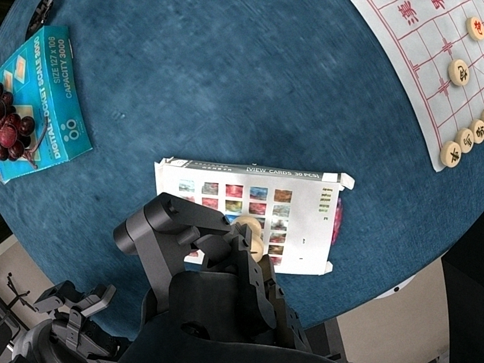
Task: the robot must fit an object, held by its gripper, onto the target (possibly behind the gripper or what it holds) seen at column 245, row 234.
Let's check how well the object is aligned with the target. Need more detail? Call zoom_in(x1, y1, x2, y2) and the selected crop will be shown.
zoom_in(190, 180, 290, 280)
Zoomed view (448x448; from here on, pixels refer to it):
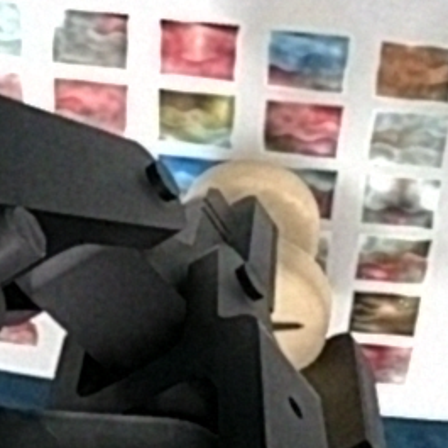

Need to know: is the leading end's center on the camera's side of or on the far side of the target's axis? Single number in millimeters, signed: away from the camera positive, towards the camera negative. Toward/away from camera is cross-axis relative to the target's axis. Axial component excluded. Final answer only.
6.1

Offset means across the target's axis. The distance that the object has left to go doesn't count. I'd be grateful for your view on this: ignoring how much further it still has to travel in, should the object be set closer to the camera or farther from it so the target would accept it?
closer

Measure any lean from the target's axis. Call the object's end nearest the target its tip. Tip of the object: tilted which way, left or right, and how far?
8.0° to the right

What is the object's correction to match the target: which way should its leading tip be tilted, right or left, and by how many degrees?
Left, 8.0 degrees

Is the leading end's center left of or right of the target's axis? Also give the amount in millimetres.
right, 3.4 mm

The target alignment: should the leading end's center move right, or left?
left

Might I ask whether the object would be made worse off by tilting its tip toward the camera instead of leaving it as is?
No

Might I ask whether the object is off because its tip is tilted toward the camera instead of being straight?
No
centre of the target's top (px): [247, 244]
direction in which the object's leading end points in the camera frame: [0.21, -0.24, 0.95]
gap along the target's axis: 6.6 mm
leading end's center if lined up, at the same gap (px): [244, 265]
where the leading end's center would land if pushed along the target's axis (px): [263, 273]
